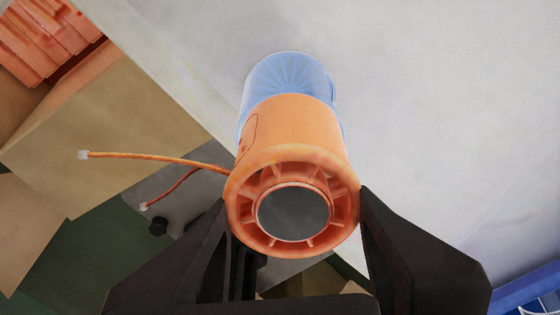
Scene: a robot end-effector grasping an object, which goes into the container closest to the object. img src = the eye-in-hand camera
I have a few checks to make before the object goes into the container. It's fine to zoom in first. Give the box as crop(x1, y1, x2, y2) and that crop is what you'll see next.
crop(160, 0, 390, 230)
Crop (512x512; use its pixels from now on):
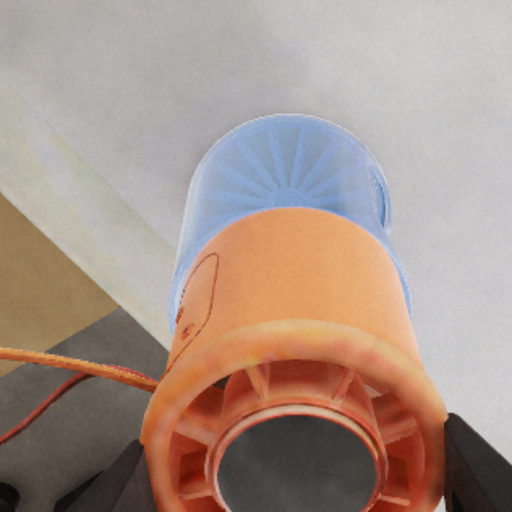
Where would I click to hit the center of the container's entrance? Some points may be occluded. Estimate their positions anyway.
[290, 317]
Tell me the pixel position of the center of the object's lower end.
[292, 305]
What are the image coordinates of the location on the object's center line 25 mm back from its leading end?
[293, 369]
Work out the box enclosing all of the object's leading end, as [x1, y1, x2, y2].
[182, 206, 401, 393]
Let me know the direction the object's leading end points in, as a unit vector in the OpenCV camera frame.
[0.01, -0.56, 0.83]
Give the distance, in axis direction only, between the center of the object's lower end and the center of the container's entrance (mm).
1.7
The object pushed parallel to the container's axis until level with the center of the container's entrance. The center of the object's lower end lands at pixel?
[292, 301]
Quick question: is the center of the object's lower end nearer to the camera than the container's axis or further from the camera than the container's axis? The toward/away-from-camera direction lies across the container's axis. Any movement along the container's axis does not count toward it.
nearer
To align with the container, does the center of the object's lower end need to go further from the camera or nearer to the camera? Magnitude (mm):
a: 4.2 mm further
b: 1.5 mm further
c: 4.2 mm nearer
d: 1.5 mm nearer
a
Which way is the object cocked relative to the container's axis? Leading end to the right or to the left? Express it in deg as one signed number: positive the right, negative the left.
0
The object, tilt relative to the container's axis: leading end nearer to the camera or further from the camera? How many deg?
1° further
